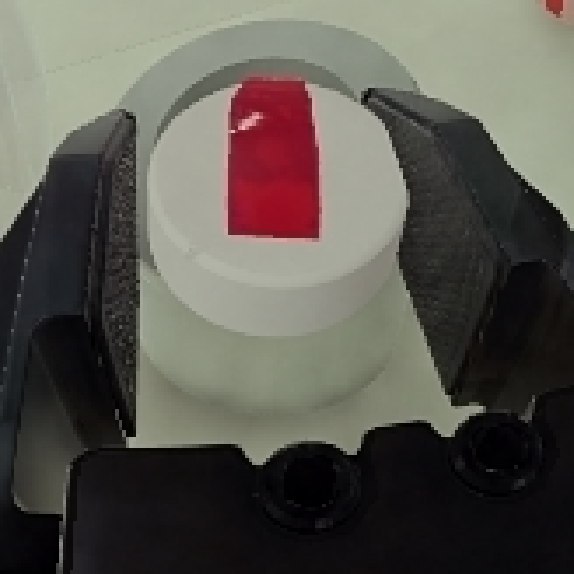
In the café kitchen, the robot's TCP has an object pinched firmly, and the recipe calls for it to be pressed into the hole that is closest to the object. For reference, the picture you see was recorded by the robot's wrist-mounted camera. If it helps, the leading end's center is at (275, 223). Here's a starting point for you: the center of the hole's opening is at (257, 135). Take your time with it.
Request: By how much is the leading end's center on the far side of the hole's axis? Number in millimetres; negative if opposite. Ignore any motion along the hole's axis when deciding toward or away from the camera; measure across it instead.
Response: -23.4
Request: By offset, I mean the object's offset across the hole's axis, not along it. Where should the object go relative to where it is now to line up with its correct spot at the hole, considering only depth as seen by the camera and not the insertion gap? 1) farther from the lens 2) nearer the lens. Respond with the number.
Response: 1
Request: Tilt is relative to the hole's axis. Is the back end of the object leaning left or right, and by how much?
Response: Right, 12°
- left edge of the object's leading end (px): (150, 242)
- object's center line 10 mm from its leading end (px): (278, 186)
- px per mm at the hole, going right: 5.3
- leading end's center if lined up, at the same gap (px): (251, 114)
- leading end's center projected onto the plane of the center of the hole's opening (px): (280, 241)
